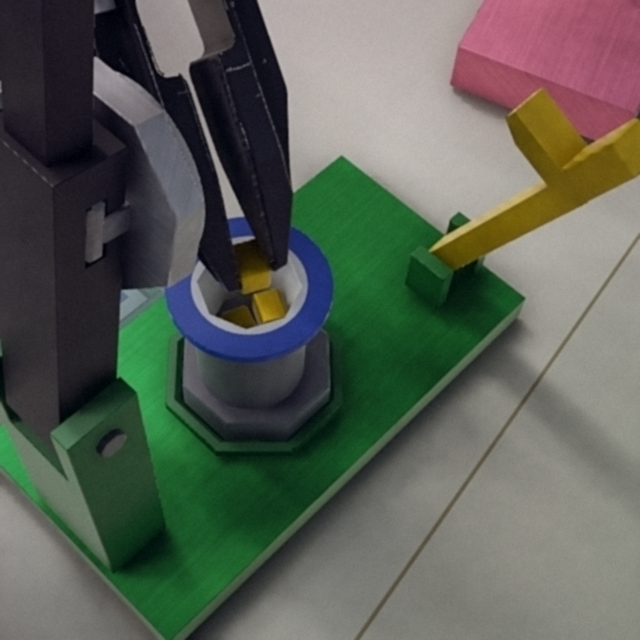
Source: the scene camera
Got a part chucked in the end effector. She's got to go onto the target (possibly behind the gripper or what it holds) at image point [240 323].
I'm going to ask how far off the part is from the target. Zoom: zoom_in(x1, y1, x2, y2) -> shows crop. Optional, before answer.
zoom_in(150, 220, 350, 420)
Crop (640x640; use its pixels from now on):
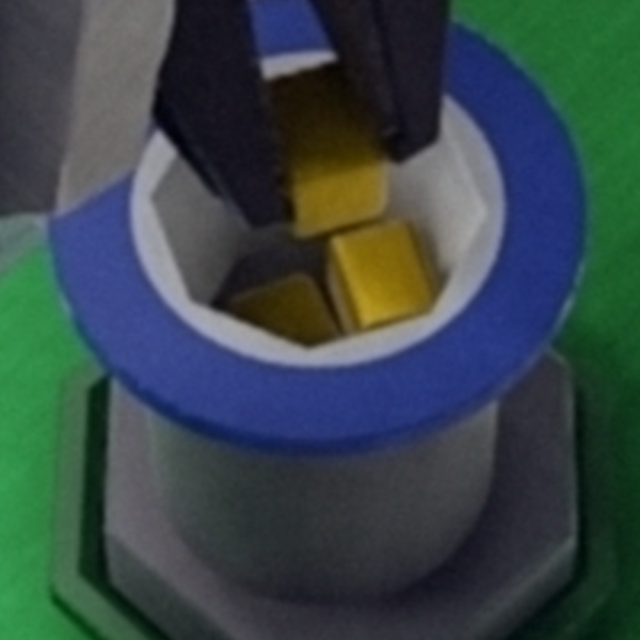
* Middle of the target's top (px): (289, 330)
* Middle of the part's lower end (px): (318, 176)
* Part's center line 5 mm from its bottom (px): (318, 140)
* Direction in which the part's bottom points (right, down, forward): [-0.05, 0.50, 0.86]
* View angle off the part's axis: 32.6°
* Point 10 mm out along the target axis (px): (287, 269)
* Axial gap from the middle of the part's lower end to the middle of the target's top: 31.9 mm
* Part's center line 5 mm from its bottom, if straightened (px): (317, 140)
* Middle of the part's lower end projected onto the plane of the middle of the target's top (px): (322, 379)
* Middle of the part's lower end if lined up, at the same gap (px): (282, 123)
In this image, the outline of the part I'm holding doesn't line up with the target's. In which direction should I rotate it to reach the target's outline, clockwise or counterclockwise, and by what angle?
Counterclockwise, 5.7°.
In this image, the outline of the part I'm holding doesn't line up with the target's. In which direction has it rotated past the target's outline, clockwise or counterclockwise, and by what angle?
Clockwise, 5.7°.
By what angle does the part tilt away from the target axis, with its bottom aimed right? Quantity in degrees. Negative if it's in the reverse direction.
-0.3
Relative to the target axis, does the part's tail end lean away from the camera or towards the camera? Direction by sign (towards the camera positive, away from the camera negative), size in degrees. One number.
0.4
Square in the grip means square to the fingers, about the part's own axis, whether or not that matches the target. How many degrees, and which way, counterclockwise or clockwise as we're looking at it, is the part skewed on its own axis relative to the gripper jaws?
6.9 degrees clockwise
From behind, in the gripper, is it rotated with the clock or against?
with
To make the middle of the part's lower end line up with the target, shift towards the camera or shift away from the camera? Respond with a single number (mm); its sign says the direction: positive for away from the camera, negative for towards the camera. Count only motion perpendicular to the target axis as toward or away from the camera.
5.0
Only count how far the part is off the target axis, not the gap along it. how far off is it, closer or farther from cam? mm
closer, 5.0 mm
